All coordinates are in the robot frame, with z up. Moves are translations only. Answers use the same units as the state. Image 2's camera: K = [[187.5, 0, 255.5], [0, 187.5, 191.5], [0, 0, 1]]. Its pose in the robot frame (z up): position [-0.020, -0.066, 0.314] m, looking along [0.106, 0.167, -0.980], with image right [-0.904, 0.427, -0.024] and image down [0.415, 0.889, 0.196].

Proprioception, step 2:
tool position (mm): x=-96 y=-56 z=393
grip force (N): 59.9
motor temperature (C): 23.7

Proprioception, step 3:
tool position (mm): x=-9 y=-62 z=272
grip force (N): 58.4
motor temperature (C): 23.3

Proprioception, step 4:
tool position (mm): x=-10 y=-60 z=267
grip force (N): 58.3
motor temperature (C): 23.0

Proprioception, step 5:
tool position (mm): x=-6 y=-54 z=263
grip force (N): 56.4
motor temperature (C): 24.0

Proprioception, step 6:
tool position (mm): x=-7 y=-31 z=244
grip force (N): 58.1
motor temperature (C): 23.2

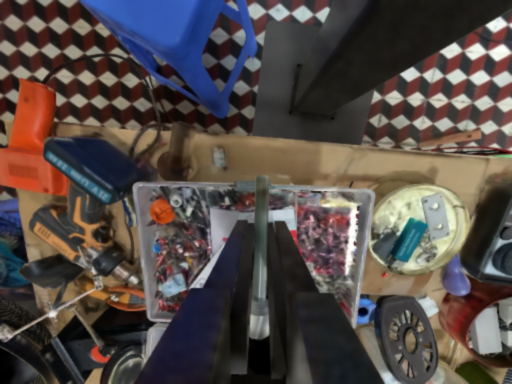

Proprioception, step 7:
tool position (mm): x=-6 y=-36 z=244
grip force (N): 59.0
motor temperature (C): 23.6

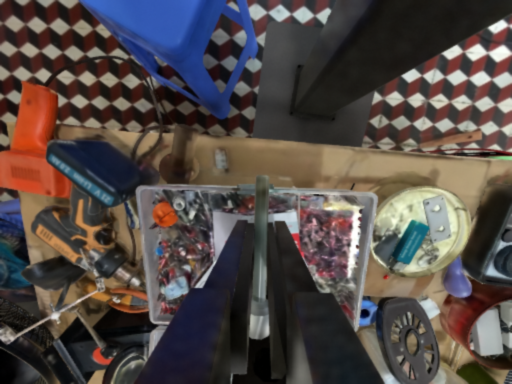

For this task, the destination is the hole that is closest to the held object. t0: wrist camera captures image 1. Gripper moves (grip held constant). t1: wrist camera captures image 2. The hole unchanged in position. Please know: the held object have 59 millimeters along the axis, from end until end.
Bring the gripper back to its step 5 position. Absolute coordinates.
x=-6 y=-54 z=263
